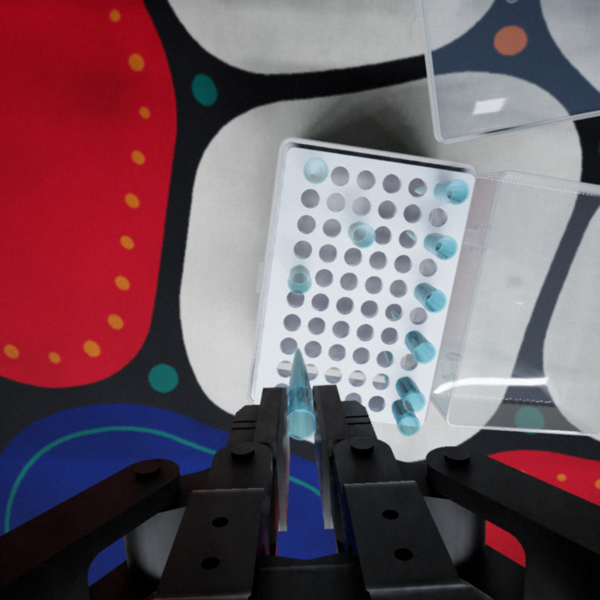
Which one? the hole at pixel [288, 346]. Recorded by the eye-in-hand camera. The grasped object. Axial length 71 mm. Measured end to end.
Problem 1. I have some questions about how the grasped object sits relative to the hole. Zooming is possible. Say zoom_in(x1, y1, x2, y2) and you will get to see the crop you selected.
zoom_in(240, 290, 340, 390)
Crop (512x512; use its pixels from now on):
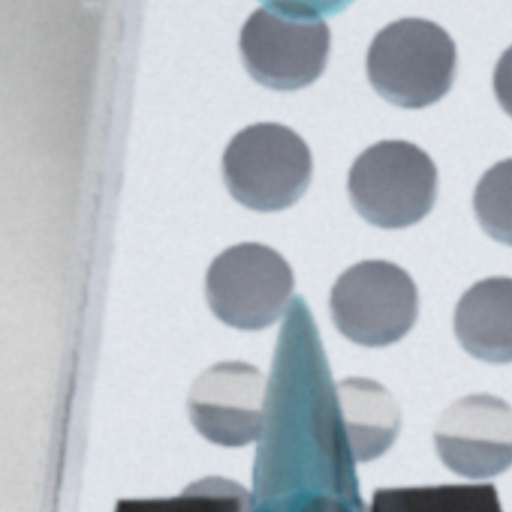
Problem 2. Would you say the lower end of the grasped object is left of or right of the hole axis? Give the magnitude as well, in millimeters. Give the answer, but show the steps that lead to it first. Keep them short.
Leading end at (296, 303), hole at (249, 286)
Gap along the axis ≈ 16.7 mm
Pushed straight in, it lands at (295, 241)
Its miss has a component of 45.6 px right
Scale that way ≈ 11.96 px/mm
Offset = 45.6 / 11.96 = 3.8 mm
Answer: right, 3.8 mm
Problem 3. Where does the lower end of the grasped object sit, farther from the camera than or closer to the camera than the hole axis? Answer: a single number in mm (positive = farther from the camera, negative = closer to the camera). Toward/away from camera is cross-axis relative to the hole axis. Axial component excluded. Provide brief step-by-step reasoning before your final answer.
Leading end at (296, 303), hole at (249, 286)
Gap along the axis ≈ 16.7 mm
Pushed straight in, it lands at (295, 241)
Its miss has a component of 45.0 px closer to the camera
Scale that way ≈ 11.39 px/mm
Offset = 45.0 / 11.39 = 4.0 mm
Answer: -4.0
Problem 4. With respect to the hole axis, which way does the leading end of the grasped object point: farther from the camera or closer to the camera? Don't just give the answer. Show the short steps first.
If it were straight, the grasped object would be seen about 18° from end-on
It's seen about 16° from end-on
Its tail end leans 18 - 16 = 2° closer to the camera, so its leading end points farther from the camera
Answer: farther
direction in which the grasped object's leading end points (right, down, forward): [-0.02, -0.19, 0.98]
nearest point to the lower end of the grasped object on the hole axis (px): (247, 351)
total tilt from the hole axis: 2°
